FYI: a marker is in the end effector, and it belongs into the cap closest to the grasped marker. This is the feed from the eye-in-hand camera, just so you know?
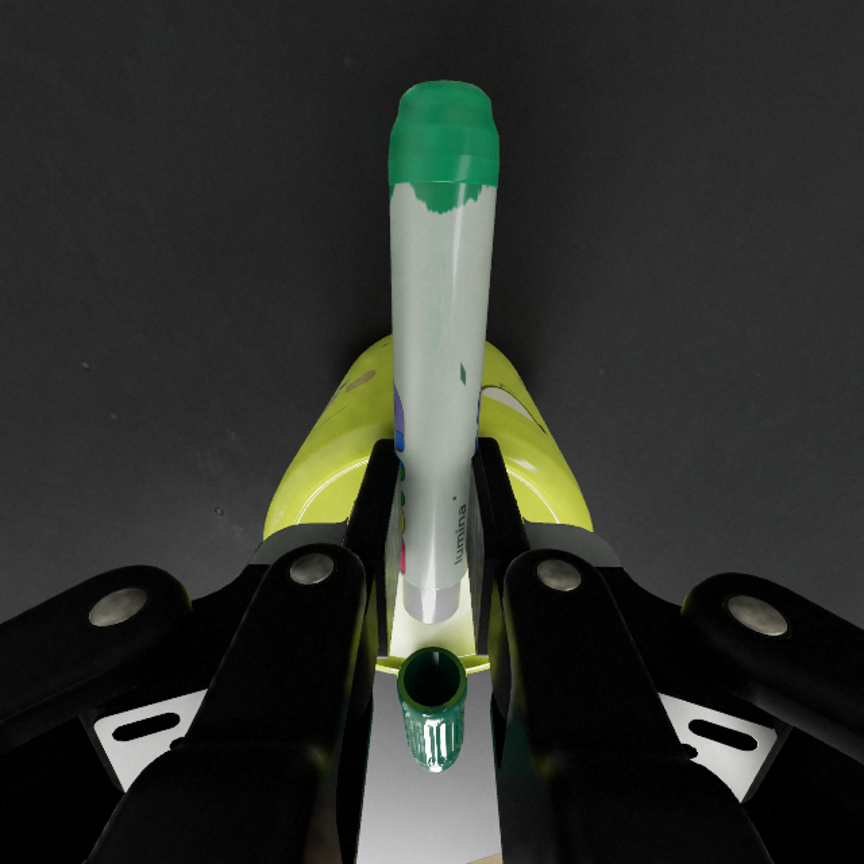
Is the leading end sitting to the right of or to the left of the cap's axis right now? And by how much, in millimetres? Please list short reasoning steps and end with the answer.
Leading end at [430, 621], cap at [431, 677]
Gap along the axis ≈ 18.8 mm
Pushed straight in, it lands at [433, 671]
Its miss has a component of 1.6 px to the right
Scale that way ≈ 3.78 px/mm
Offset = 1.6 / 3.78 = 0.4 mm
Answer: right, 0.4 mm

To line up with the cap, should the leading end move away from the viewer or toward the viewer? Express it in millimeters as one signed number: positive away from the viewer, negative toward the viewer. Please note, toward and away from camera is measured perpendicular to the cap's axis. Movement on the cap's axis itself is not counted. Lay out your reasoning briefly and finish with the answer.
Leading end at [430, 621], cap at [431, 677]
Gap along the axis ≈ 18.8 mm
Pushed straight in, it lands at [433, 671]
Its miss has a component of 6.0 px away from the viewer
Scale that way ≈ 3.61 px/mm
Offset = 6.0 / 3.61 = 1.7 mm
Answer: -1.7

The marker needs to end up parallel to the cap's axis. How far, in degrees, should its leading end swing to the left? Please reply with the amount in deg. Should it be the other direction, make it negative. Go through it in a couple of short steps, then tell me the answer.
Leading end at [430, 621]
50 mm back along its center line: [435, 441]
If it were straight, that would be at [419, 441]
The difference has a component of 15.5 px to the right
At about 5.13 px/mm, that's 15.5 / 5.13 = 3.0 mm
Its rear end leans asin(3.0 / 50) = 3° that way, so its leading end points to the left
Answer: -3
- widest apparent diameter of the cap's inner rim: 57 px
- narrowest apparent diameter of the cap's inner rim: 54 px
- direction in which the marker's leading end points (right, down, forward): [-0.02, 0.90, 0.43]
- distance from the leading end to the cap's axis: 1.7 mm
